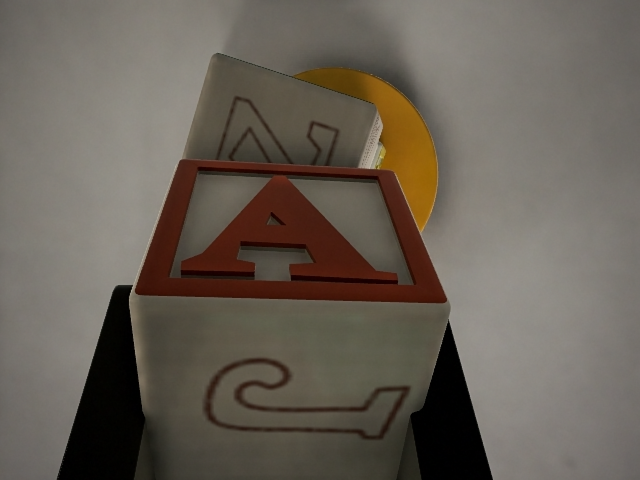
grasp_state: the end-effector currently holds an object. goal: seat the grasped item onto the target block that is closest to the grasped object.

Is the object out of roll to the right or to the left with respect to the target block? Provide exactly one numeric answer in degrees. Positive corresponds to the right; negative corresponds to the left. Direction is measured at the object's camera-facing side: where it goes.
-12
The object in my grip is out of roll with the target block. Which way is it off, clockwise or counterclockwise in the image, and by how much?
Counterclockwise, by 12°.
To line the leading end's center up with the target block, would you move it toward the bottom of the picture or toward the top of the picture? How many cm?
1.37 cm up
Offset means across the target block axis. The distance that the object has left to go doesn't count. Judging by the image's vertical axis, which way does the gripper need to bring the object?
Up
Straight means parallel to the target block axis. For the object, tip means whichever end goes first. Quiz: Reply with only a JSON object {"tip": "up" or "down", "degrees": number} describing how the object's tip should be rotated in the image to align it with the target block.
{"tip": "down", "degrees": 27}
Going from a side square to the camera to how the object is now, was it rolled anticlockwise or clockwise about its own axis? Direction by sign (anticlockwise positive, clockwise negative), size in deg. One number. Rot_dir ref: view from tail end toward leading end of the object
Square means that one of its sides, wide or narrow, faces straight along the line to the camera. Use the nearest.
-4
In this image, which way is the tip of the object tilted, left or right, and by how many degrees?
Left, 12 degrees
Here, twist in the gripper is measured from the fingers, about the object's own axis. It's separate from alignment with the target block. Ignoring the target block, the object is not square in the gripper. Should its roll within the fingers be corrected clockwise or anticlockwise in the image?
Anticlockwise
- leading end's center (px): [282, 252]
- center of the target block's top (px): [265, 163]
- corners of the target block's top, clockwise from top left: [210, 48], [379, 103], [320, 276], [161, 218]
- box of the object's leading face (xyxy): [176, 155, 396, 329]
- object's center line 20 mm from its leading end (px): [285, 345]
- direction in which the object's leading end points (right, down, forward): [-0.07, -0.54, 0.84]
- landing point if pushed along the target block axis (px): [296, 243]
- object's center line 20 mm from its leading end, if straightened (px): [245, 275]
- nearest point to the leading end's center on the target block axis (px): [247, 161]
